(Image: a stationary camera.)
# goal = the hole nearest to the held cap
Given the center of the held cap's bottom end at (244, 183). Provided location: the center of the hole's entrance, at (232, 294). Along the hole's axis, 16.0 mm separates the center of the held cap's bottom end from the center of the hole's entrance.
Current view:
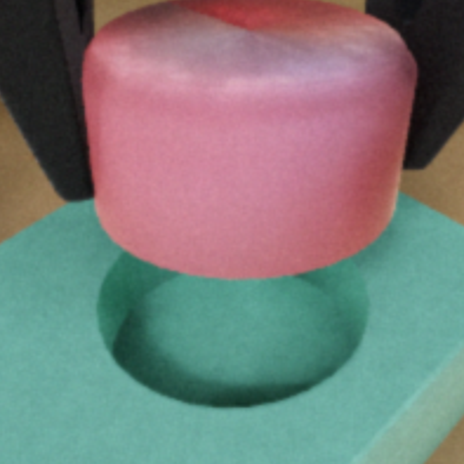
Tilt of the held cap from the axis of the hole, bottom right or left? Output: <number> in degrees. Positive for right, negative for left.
0.0

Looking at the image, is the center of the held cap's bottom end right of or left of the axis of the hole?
right

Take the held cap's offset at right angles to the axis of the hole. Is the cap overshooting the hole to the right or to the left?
right

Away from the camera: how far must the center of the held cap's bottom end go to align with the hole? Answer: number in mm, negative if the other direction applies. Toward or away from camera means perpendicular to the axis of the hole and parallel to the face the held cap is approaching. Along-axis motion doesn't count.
-0.4

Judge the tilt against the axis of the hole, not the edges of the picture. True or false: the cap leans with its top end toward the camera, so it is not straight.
False

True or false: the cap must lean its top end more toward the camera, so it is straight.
True
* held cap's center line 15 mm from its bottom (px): (248, 50)
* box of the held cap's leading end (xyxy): [95, 119, 394, 278]
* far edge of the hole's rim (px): (231, 209)
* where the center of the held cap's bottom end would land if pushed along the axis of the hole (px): (245, 291)
